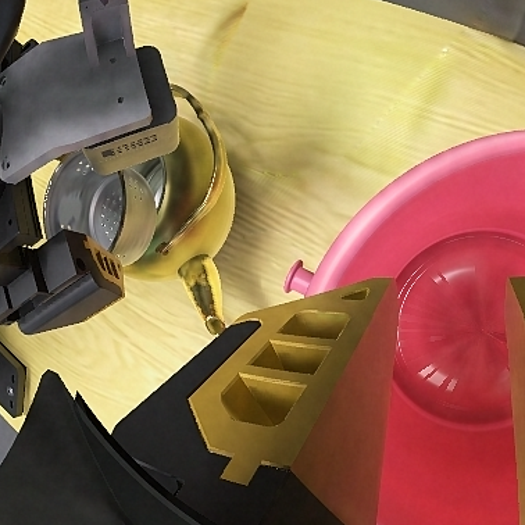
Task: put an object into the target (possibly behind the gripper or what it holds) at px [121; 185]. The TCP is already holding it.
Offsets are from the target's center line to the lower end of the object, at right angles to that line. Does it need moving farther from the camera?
Yes.
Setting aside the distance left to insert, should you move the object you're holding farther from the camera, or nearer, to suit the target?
Farther
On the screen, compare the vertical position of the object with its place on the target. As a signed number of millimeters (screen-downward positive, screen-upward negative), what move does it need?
-21.0 mm
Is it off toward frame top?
No
